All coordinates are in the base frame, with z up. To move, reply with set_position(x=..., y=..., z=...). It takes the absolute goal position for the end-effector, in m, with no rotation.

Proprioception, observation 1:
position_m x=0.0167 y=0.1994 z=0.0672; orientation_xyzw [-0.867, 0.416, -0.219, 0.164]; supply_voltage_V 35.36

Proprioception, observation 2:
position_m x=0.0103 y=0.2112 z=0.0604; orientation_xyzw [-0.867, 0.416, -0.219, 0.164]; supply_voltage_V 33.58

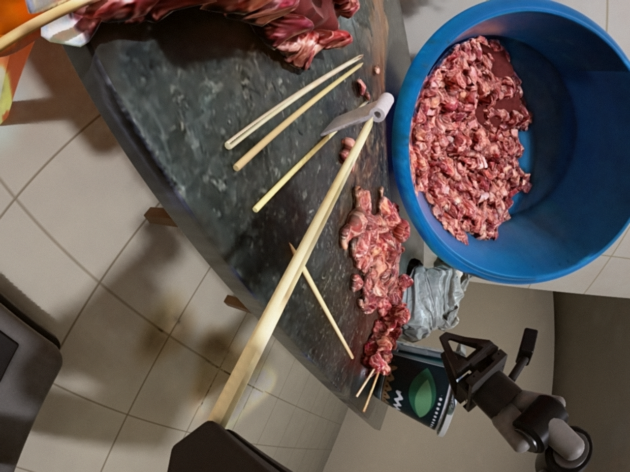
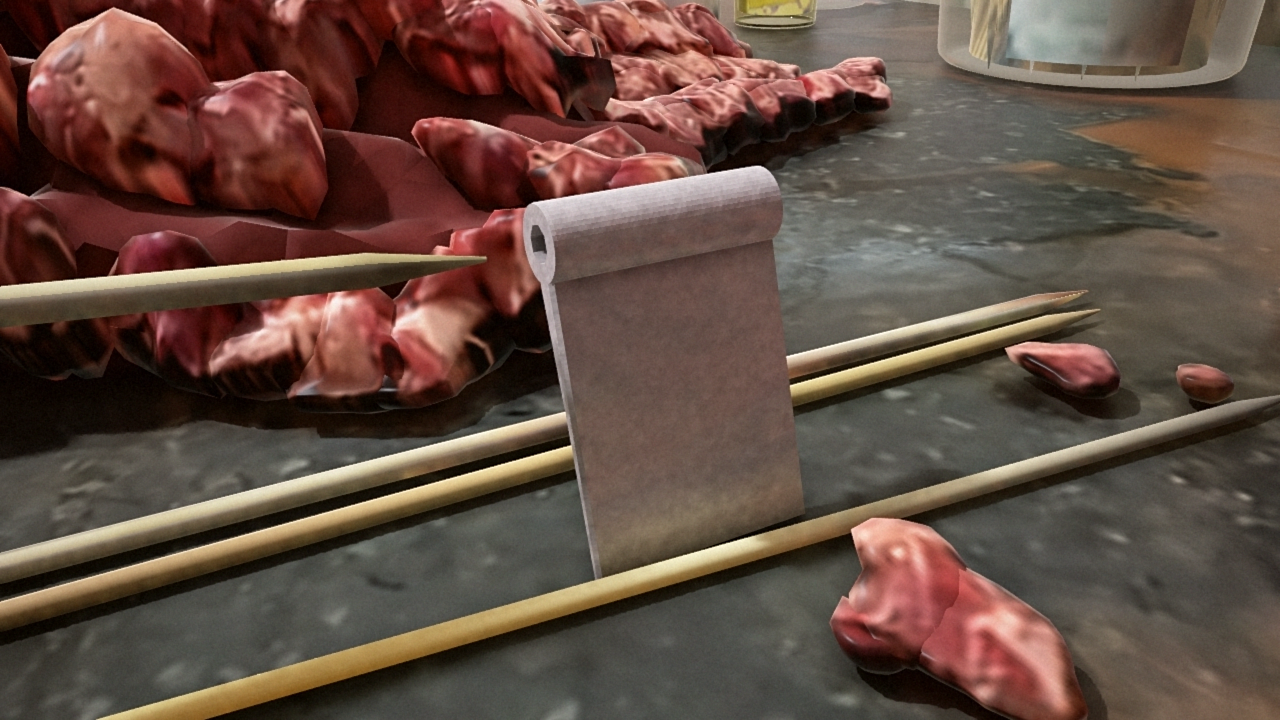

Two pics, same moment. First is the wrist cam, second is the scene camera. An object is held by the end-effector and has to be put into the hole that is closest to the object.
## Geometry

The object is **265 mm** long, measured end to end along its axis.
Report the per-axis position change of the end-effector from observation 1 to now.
x=-0.0064 y=0.0118 z=-0.0068
